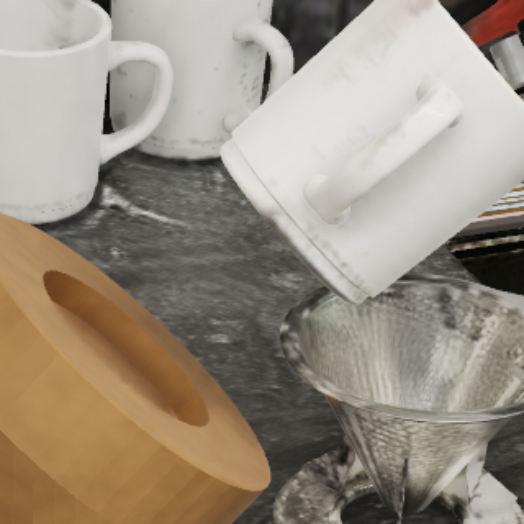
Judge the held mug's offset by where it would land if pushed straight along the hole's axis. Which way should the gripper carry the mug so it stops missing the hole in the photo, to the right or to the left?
It should carry it to the left.

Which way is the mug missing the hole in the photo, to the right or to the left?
It's missing it to the right.

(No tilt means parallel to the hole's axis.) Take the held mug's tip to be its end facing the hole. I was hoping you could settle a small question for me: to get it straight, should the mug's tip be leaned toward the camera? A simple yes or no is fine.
No

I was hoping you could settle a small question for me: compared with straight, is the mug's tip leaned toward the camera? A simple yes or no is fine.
Yes

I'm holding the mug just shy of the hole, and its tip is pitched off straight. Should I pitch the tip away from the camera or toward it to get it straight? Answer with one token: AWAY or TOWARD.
AWAY

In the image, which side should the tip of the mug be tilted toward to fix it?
Right

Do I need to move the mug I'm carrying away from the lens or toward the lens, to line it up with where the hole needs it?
I need to move it away from the lens.
